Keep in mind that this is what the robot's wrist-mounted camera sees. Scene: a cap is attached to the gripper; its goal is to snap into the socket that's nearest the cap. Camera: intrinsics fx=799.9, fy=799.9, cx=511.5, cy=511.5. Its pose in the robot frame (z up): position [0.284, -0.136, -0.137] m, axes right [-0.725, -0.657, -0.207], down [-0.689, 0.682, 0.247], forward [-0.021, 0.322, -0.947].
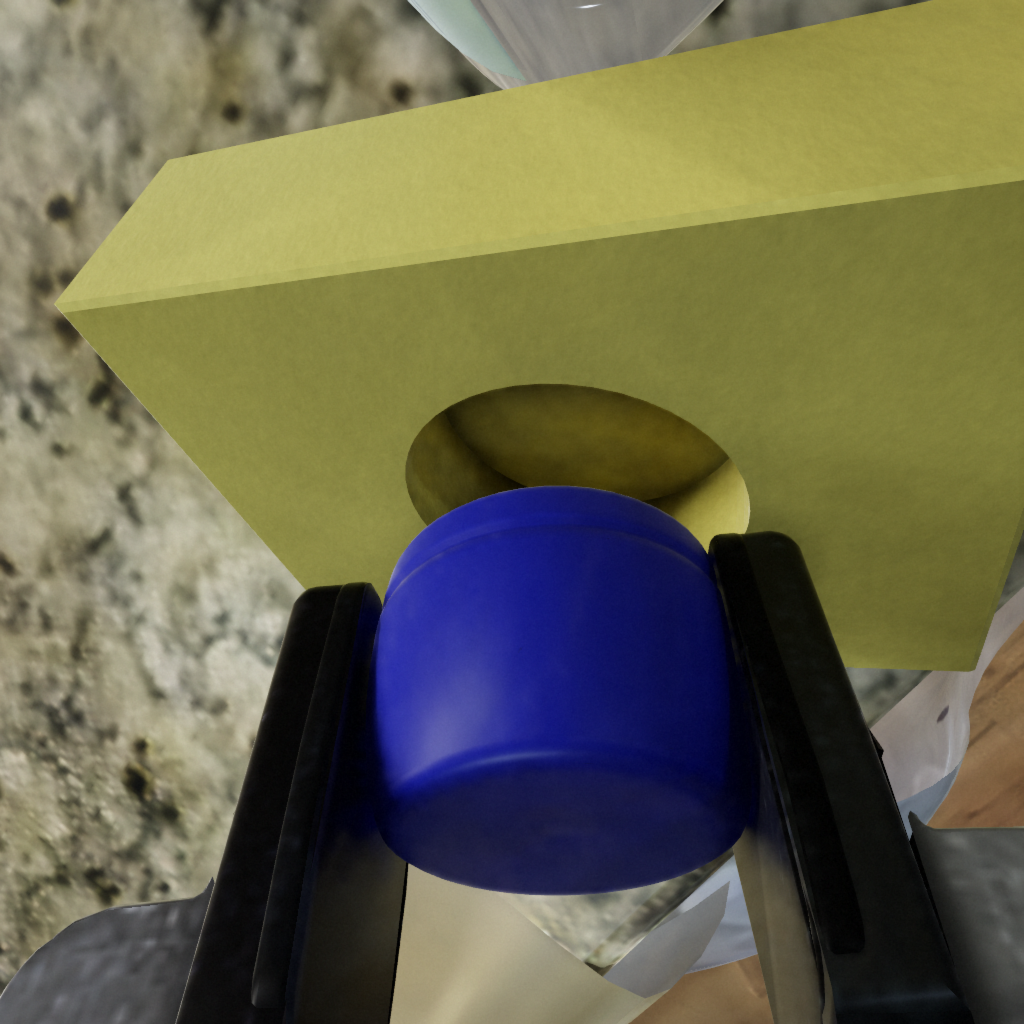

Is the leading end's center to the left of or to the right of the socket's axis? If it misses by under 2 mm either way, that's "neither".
neither
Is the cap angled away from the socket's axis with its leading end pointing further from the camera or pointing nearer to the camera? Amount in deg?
further, 7 deg
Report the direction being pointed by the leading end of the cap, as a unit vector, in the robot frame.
[0.49, -0.28, -0.82]
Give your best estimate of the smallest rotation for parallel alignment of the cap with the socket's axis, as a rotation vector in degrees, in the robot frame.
[-10, 3, -7]
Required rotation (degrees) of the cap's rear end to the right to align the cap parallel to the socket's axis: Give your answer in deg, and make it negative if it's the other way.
-10
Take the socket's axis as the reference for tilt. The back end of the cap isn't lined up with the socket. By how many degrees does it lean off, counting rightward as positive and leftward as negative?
+10°
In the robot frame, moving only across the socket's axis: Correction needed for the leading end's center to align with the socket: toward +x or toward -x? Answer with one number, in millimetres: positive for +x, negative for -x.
-0.6
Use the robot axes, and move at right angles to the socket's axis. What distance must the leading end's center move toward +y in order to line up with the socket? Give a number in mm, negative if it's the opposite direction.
-0.2
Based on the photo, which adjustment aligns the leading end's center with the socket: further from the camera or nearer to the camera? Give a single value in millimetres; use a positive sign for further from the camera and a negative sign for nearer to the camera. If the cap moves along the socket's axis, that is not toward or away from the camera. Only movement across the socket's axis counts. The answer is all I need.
0.1
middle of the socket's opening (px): (571,508)
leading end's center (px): (551,588)
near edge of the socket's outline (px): (593,387)
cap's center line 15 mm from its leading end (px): (557,735)
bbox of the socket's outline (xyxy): [405, 383, 750, 597]
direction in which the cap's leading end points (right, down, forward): [0.00, -0.73, 0.68]
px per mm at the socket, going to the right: 9.9
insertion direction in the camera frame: [0.18, -0.80, 0.58]
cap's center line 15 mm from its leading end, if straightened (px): (523,741)
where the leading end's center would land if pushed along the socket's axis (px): (566,506)
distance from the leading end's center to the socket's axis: 0.6 mm
